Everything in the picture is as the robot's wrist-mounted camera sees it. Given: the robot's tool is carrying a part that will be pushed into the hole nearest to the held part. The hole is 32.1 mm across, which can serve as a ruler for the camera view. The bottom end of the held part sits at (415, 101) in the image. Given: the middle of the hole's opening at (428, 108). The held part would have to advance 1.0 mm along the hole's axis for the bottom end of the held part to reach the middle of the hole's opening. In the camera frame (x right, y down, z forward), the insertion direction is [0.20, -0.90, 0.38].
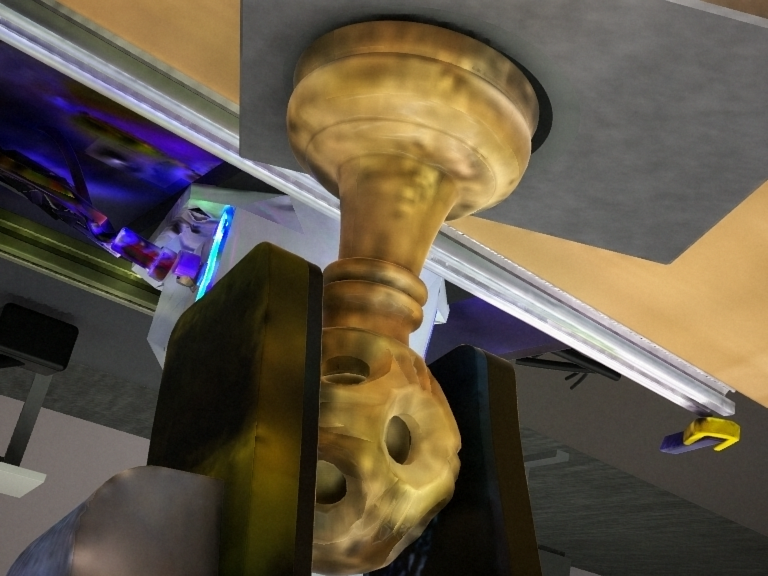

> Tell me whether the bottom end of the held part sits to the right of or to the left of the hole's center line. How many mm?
1.8 mm left

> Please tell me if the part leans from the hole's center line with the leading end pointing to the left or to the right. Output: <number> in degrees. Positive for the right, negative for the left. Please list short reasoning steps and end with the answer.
Leading end at (415, 101)
50 mm back along its center line: (334, 487)
If it were straight, that would be at (329, 488)
The difference has a component of 4.0 px to the right
At about 9.4 px/mm, that's 4.0 / 9.4 = 0.4 mm
Its back end leans asin(0.4 / 50) = 0° that way
Answer: 0

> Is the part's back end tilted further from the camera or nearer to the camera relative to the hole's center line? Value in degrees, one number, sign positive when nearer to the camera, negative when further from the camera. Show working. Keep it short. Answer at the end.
If it were straight, the part would be seen about 56° from end-on
It's seen about 55° from end-on
Its back end leans 56 - 55 = 1° nearer to the camera, so its leading end points further from the camera
Answer: 1

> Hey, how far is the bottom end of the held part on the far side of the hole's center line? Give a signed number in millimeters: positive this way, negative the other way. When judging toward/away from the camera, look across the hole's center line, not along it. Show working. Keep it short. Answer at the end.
Leading end at (415, 101), hole at (428, 108)
Gap along the axis ≈ 1.0 mm
Pushed straight in, it lands at (417, 95)
Its miss has a component of 10.9 px nearer to the camera
Scale that way ≈ 4.44 px/mm
Offset = 10.9 / 4.44 = 2.5 mm
Answer: -2.5

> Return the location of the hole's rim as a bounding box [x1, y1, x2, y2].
[309, 26, 551, 174]

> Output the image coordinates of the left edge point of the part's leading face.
(294, 75)

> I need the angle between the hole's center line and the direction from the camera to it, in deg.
56

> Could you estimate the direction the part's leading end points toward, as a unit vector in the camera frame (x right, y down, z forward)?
[0.19, -0.90, 0.39]

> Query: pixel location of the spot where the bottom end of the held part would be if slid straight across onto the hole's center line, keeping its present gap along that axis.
(427, 114)
